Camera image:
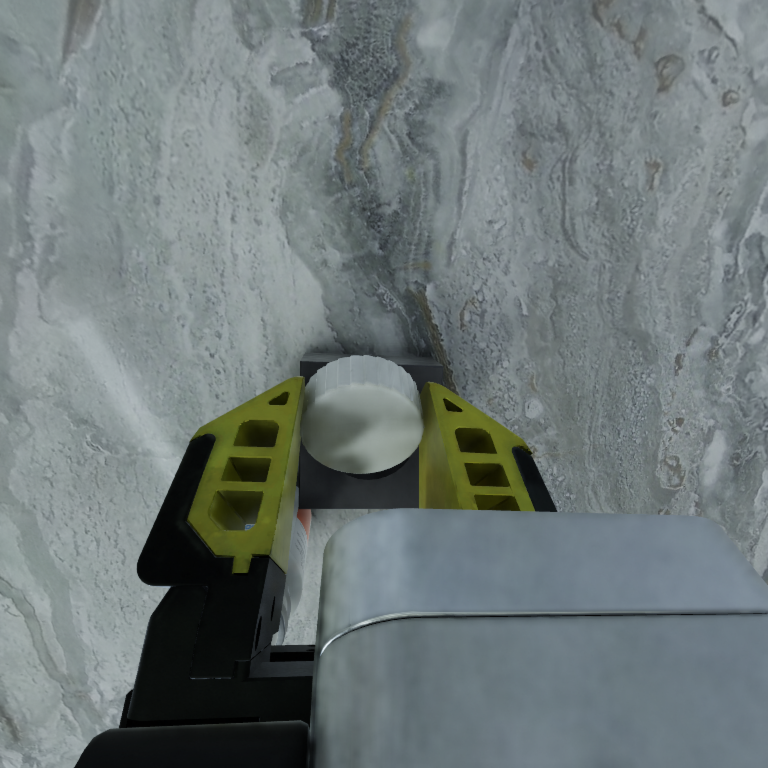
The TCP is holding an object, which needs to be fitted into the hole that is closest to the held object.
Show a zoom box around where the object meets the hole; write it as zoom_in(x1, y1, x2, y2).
zoom_in(200, 130, 580, 510)
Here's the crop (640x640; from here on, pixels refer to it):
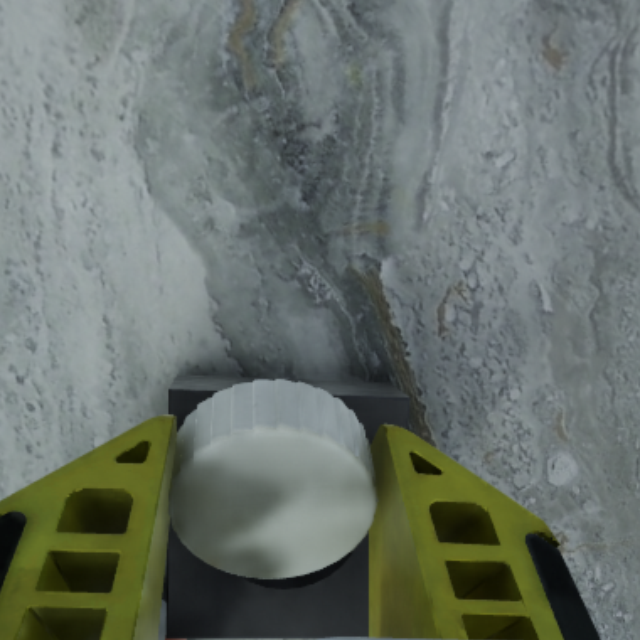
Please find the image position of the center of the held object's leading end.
(272, 460)
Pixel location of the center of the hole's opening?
(286, 515)
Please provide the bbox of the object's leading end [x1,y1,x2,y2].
[173, 378, 369, 530]
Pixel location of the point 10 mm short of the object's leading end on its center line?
(273, 492)
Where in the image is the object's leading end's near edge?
(251, 380)
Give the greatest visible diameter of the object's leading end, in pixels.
197
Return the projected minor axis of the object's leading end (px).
151
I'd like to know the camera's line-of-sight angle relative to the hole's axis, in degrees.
20
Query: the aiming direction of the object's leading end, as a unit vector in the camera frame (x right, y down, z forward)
[-0.06, -0.60, 0.79]
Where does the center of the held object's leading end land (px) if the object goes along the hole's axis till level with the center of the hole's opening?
(265, 427)
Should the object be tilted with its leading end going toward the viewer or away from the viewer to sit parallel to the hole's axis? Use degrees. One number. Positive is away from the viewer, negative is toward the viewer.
24
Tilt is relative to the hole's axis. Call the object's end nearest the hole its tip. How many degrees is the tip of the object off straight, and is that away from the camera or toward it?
24°, toward the camera
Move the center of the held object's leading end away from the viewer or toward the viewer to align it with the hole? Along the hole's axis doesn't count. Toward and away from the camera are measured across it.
away
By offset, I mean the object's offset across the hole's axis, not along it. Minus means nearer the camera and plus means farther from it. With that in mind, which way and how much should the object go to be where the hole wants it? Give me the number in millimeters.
+24.4 mm
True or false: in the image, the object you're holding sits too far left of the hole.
True
